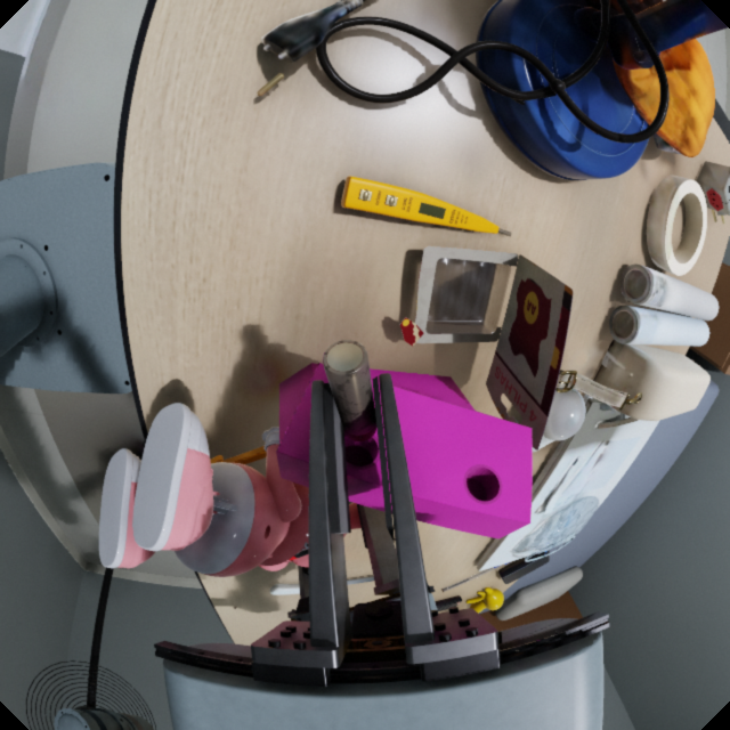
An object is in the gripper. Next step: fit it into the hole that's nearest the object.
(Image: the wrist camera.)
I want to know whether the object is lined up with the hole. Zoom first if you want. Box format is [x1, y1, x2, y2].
[280, 350, 430, 500]
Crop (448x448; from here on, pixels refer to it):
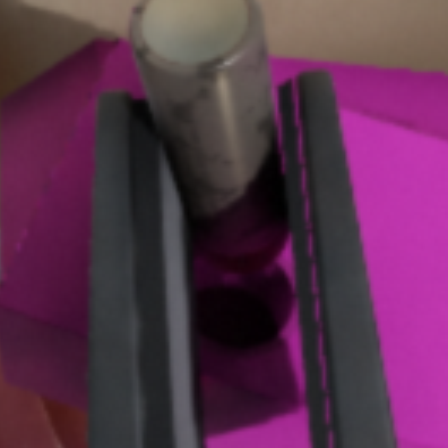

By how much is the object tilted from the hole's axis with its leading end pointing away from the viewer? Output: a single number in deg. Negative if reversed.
7

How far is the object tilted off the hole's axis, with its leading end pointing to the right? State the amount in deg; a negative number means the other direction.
12

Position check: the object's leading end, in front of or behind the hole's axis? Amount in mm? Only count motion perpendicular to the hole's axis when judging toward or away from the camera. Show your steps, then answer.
Leading end at (242, 234), hole at (237, 295)
Gap along the axis ≈ 10.6 mm
Pushed straight in, it lands at (232, 268)
Its miss has a component of 24.9 px away from the viewer
Scale that way ≈ 5.85 px/mm
Offset = 24.9 / 5.85 = 4.3 mm
Final answer: behind, 4.3 mm
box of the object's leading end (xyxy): [195, 192, 289, 277]
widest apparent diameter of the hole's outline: 116 px
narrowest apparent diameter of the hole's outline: 102 px
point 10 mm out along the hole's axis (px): (247, 264)
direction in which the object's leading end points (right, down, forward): [0.09, 0.59, 0.80]
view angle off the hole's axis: 27°
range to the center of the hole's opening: 15.4 cm
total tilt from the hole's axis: 14°
